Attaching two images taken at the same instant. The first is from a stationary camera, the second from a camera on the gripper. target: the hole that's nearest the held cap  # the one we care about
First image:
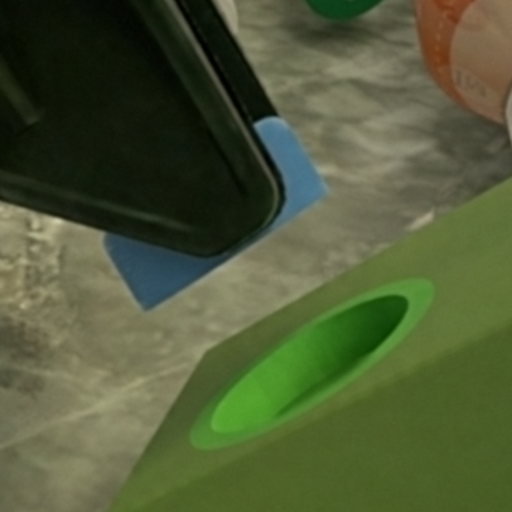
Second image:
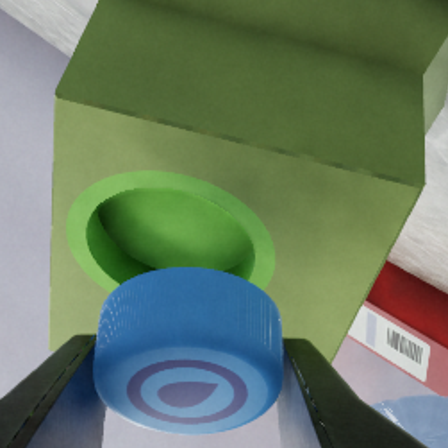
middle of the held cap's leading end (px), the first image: x=234, y=253
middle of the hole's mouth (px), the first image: x=306, y=362
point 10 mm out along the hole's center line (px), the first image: x=270, y=308
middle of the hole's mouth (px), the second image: x=170, y=250
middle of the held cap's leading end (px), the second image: x=191, y=326
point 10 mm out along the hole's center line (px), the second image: x=160, y=289
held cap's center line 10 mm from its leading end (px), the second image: x=188, y=373
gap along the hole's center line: 19 mm
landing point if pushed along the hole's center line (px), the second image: x=207, y=250
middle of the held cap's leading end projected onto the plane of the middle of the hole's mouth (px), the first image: x=300, y=351
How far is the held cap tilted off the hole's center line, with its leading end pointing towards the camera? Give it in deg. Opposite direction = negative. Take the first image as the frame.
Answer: +7
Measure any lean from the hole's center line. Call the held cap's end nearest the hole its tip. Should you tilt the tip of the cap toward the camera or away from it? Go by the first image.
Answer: away
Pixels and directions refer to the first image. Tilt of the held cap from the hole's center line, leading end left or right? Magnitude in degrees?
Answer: left, 2°
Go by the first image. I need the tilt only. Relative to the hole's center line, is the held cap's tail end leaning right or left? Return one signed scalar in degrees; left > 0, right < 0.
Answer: -2
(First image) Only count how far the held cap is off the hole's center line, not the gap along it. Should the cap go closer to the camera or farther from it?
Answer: Closer
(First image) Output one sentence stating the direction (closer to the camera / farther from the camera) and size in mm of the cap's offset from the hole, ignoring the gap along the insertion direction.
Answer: The cap is 8 mm farther from the camera.
